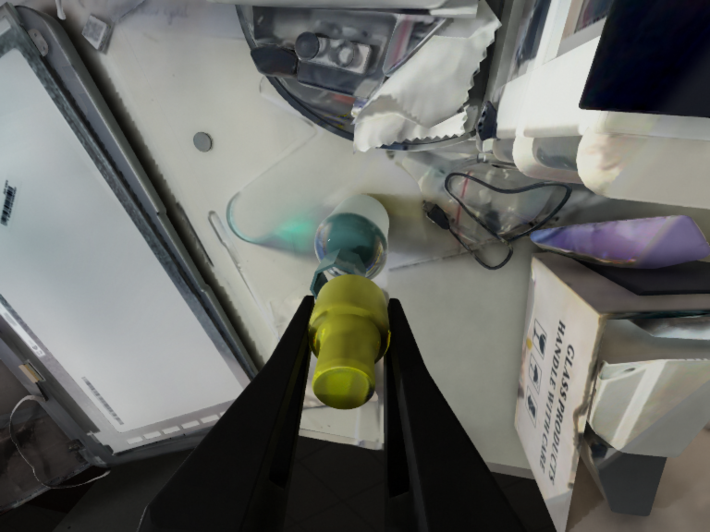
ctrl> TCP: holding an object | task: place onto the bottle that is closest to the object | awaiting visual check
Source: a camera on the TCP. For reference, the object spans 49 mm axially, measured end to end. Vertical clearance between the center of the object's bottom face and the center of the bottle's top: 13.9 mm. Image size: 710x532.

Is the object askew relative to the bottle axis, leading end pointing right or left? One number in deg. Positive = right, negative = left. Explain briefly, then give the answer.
Leading end at [351, 306]
30 mm back along its center line: [347, 349]
If it were straight, that would be at [340, 350]
The difference has a component of 6.3 px right
At about 3.14 px/mm, that's 6.3 / 3.14 = 2.0 mm
Its tail end leans asin(2.0 / 30) = 4° that way, so its leading end points left
Final answer: -4
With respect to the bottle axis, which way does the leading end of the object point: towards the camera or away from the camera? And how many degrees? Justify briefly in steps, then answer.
If it were straight, the object would be seen about 28° from end-on
It's seen about 27° from end-on
Its tail end leans 28 - 27 = 1° towards the camera, so its leading end points away from the camera
Final answer: 1° away
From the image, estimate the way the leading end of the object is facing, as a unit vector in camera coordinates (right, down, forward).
[0.04, -0.34, 0.94]
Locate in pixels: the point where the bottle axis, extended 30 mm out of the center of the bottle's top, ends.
[322, 323]
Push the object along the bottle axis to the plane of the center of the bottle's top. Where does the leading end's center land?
[355, 292]
